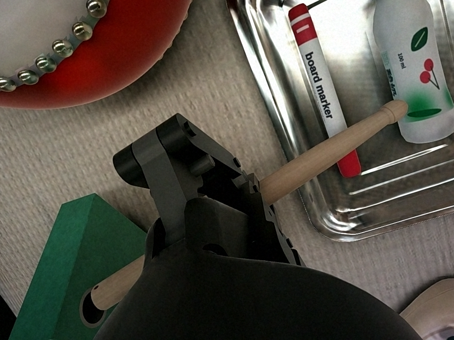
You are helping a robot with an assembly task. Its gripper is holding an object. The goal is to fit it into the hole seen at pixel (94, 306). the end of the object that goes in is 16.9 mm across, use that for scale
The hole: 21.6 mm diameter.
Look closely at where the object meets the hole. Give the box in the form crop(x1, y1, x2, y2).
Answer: crop(0, 150, 190, 340)
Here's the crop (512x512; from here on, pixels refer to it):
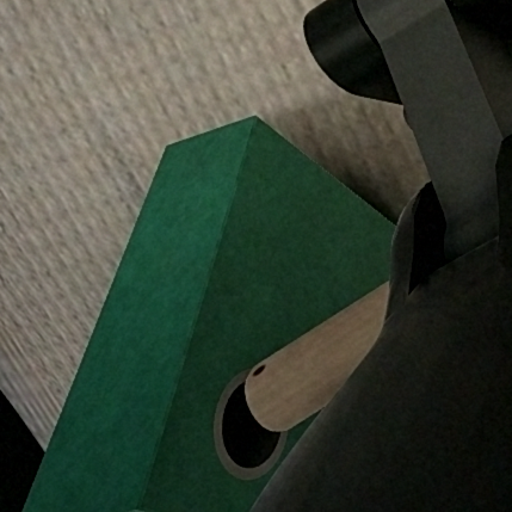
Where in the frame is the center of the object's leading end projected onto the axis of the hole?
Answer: (319, 406)
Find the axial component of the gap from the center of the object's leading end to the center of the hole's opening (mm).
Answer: 21 mm
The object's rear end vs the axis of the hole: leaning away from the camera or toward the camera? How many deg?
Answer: away, 6 degrees
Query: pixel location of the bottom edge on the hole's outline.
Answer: (255, 467)
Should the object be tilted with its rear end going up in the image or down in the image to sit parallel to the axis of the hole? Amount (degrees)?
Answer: down, 18 degrees
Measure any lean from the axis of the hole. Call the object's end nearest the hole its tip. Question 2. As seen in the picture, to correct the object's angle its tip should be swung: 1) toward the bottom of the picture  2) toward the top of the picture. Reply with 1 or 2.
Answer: 2
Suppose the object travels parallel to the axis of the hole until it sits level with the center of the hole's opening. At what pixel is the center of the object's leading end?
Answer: (196, 418)
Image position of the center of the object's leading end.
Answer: (266, 400)
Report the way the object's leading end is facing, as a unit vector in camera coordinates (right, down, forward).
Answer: [-0.84, 0.54, -0.01]
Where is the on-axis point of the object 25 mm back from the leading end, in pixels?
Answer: (355, 344)
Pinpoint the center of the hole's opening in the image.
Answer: (253, 422)
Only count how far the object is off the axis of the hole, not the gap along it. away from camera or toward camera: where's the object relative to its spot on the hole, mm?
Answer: toward camera, 19 mm
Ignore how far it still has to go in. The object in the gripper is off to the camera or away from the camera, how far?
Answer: To the camera, 19 mm.
